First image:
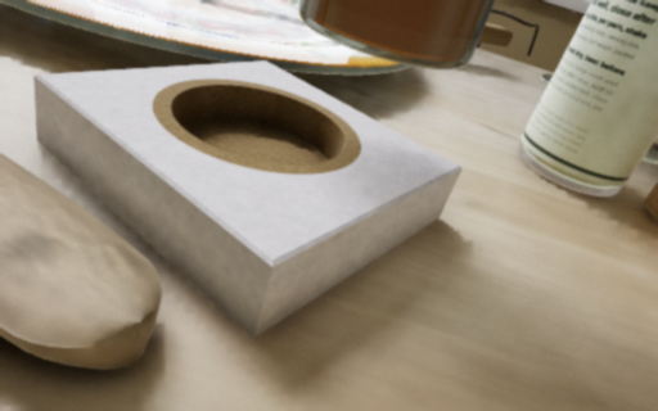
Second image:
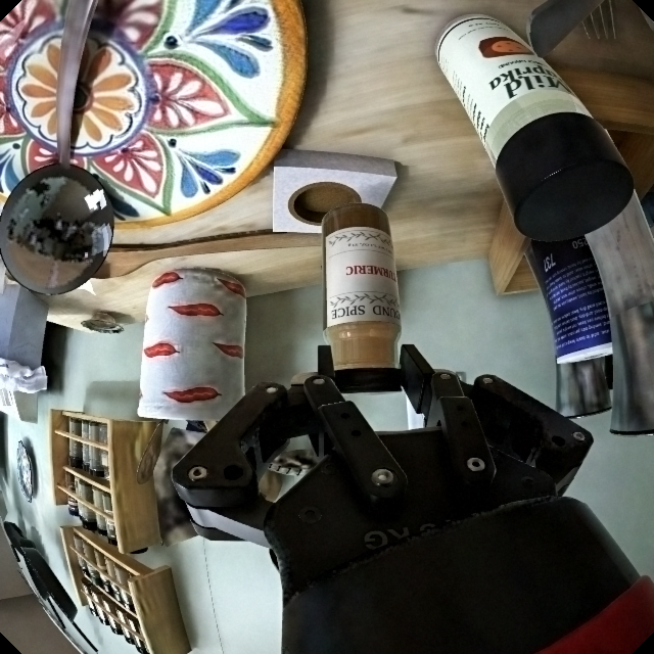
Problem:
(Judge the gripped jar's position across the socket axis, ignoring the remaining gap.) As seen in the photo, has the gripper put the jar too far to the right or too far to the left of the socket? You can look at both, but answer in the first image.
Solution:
It has put it too far to the right.
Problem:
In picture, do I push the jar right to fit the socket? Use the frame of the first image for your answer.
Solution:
No
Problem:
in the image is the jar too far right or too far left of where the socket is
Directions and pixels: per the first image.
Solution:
too far right
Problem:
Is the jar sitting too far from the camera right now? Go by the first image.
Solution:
Yes
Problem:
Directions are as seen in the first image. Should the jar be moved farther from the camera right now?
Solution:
No
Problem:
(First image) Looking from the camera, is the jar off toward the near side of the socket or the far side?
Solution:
Far side
